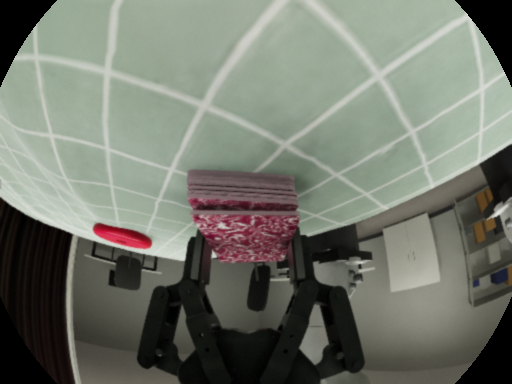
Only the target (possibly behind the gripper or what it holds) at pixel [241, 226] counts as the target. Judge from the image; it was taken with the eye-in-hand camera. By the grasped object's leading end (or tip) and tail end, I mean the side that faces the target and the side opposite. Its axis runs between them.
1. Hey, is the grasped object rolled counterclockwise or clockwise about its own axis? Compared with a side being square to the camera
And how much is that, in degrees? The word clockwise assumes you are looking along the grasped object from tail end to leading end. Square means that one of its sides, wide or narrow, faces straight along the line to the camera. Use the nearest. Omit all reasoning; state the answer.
Counterclockwise, 4°

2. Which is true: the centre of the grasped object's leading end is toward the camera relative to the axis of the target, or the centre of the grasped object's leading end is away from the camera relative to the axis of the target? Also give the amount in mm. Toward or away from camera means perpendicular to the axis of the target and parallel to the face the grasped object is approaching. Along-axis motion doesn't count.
Hard to tell from this view: somewhere between 2 mm toward and 9 mm away. I'd look again from closer, or from another side.

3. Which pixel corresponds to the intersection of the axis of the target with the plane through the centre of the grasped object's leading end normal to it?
[240, 239]

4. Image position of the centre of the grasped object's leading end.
[248, 241]

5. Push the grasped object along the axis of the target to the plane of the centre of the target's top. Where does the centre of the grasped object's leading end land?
[248, 227]

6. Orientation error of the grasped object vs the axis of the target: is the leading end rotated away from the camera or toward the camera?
Away

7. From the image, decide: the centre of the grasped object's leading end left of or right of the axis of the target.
Right

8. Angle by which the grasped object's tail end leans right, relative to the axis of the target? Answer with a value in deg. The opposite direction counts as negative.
0

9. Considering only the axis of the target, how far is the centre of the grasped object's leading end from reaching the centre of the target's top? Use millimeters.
10 mm

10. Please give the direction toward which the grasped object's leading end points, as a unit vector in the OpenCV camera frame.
[0.00, -0.81, 0.59]

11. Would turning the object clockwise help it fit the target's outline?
Yes.

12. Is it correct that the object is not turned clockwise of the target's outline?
Yes

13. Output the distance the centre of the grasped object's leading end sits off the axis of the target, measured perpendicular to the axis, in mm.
6 mm
